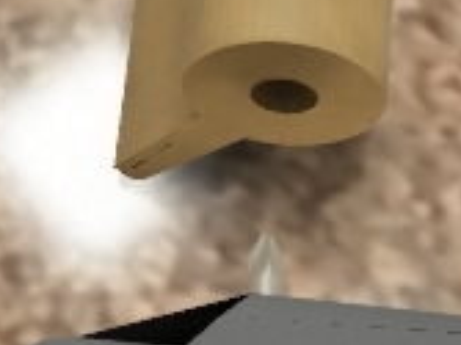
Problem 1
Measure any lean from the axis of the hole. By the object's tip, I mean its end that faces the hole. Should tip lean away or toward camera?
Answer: toward
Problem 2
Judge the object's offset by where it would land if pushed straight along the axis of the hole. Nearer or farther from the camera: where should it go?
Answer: farther
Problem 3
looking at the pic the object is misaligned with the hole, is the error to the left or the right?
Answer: to the left
